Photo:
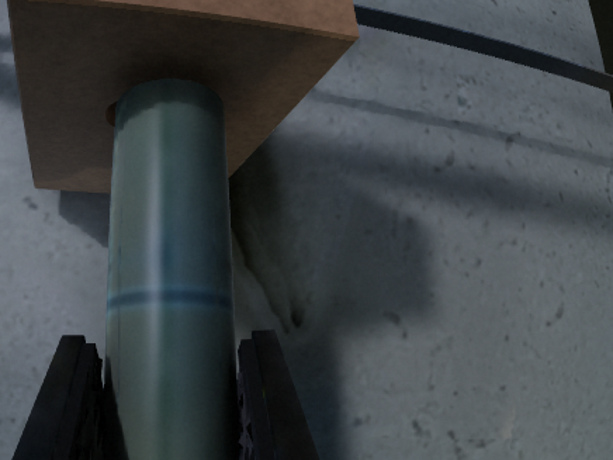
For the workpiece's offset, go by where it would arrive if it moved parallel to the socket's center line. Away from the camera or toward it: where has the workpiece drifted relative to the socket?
Toward it
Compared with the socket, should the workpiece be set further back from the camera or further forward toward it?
Further back
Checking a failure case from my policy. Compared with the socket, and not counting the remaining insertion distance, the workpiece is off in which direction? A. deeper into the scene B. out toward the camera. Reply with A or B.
B
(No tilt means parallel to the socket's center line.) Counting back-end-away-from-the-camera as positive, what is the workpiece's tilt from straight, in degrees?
-8 degrees
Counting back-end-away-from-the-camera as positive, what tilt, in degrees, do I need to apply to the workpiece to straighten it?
8 degrees
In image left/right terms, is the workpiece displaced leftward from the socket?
No
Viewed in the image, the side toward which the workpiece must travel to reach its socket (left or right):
Left
